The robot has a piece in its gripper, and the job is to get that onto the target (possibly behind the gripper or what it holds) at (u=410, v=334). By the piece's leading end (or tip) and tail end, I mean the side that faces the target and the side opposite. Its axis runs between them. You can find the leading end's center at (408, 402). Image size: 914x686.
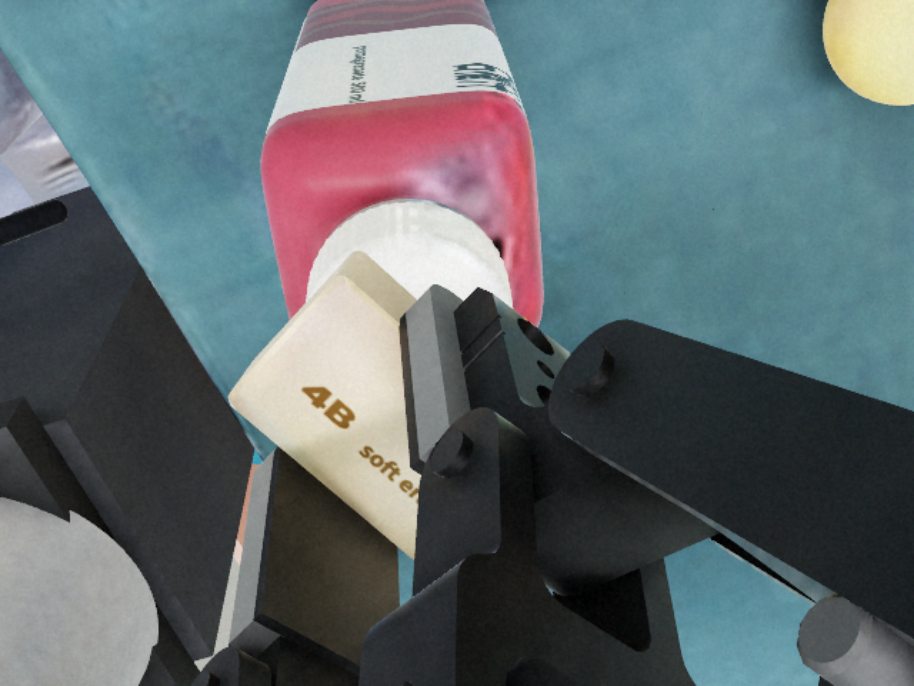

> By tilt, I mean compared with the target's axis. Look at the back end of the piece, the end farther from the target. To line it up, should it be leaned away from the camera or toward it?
Away
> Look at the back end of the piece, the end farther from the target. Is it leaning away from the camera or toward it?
Toward it
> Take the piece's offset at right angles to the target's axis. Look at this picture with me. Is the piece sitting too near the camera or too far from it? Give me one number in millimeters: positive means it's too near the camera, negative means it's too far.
+8 mm
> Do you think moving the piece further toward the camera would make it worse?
Yes
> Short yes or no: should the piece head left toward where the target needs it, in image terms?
No
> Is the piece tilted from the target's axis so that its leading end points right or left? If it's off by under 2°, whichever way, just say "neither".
right
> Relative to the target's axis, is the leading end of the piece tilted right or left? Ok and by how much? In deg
8.7° right
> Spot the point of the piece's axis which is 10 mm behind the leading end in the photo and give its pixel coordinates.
(398, 431)
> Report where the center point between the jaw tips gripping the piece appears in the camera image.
(398, 436)
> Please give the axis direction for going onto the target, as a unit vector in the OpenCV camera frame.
[-0.05, -0.49, 0.87]
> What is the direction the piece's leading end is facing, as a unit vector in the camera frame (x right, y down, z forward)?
[0.10, -0.37, 0.92]
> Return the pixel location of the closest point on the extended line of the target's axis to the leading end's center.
(413, 446)
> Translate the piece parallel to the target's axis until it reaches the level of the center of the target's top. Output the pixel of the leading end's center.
(405, 294)
